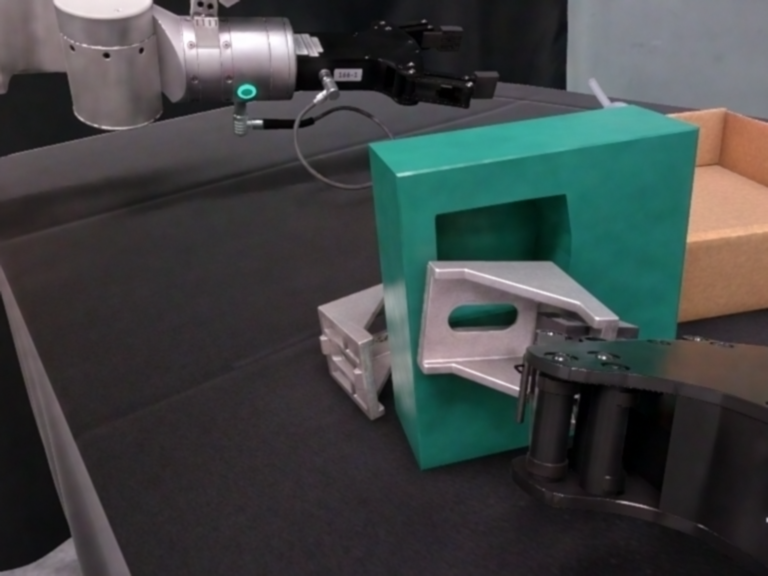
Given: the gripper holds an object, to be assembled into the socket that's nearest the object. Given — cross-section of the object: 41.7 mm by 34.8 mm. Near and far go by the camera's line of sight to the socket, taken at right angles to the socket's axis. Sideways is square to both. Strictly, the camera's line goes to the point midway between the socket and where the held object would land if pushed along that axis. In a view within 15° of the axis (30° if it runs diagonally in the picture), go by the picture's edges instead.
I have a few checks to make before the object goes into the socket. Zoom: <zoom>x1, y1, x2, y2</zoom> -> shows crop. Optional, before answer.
<zoom>300, 130, 650, 480</zoom>
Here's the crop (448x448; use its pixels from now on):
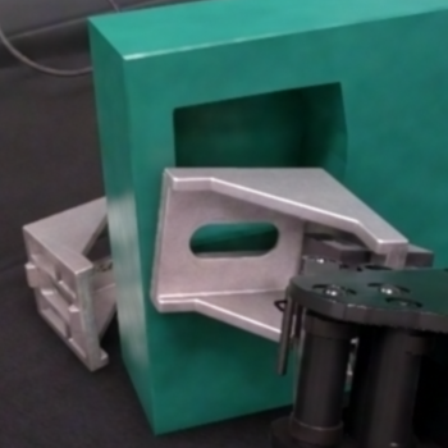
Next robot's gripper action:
Turn the object 9.4° anticlockwise, as seen from its back end. Move the object 15 mm to the right and 8 mm toward the viewer. Then slide it straight in.
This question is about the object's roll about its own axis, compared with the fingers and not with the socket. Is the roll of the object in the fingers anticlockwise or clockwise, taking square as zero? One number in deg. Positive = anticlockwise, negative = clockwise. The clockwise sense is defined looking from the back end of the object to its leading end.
+5.2
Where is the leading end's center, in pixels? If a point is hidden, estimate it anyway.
(234, 228)
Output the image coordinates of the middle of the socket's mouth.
(263, 165)
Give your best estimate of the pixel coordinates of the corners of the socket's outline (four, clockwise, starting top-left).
(171, 108), (349, 78), (345, 216), (180, 248)
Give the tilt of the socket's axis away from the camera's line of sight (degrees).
32.3
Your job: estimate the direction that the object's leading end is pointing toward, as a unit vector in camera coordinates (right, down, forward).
[-0.22, -0.42, 0.88]
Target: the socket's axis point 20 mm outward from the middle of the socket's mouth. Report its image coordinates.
(298, 200)
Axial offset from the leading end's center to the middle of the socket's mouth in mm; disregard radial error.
0 mm
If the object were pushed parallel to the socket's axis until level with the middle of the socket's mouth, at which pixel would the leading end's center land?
(233, 228)
